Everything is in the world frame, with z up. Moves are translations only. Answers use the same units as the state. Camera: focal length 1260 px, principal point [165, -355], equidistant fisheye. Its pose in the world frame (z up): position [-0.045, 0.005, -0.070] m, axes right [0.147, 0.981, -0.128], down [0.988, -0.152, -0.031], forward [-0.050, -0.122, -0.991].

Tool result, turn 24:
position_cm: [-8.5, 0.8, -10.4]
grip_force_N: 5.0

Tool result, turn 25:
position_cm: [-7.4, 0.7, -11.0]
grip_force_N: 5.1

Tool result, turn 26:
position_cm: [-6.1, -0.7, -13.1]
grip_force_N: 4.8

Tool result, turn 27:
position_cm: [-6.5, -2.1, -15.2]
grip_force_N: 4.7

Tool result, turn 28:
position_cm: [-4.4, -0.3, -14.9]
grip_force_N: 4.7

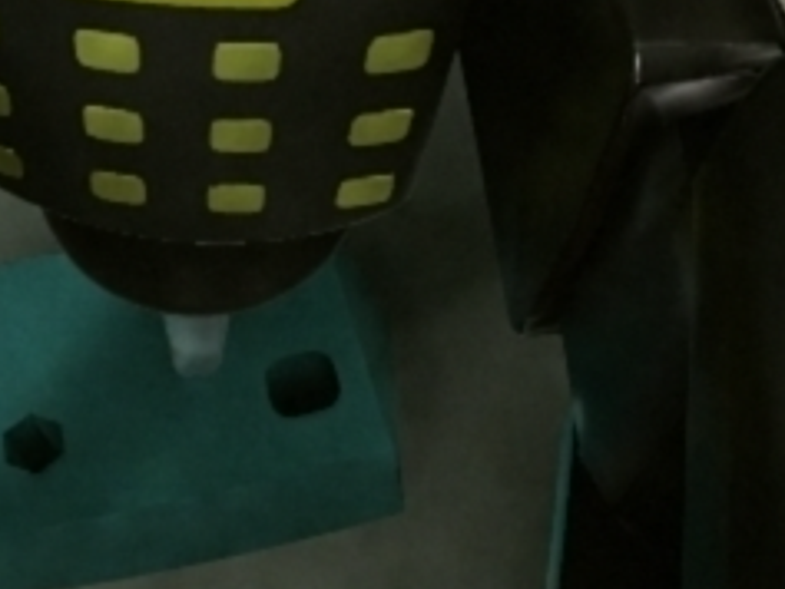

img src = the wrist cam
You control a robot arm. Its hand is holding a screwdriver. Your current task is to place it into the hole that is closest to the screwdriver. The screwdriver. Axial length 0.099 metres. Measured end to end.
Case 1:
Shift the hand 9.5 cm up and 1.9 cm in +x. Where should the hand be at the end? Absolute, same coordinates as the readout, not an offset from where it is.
[-2.5, -0.3, -5.4]
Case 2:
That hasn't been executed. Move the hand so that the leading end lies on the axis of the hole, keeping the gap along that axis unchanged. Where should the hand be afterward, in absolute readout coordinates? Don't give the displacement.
[-4.6, 0.6, -15.1]
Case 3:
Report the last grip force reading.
4.7 N
